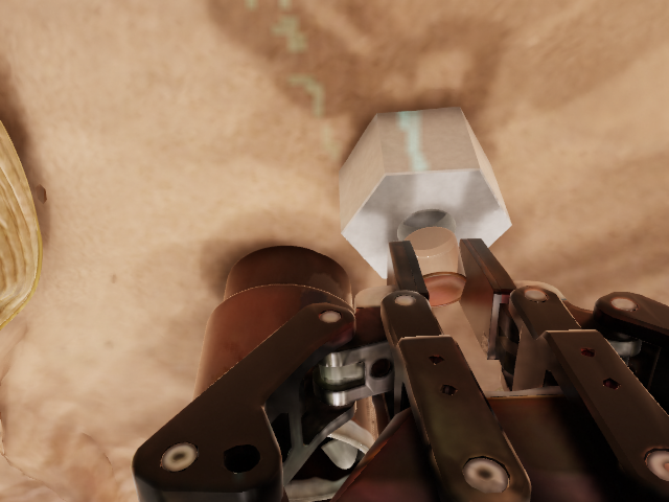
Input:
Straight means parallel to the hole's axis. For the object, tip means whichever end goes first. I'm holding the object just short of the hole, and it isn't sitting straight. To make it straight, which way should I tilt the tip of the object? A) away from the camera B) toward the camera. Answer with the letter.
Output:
A
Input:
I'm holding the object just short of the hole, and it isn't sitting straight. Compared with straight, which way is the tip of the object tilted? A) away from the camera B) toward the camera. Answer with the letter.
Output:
B
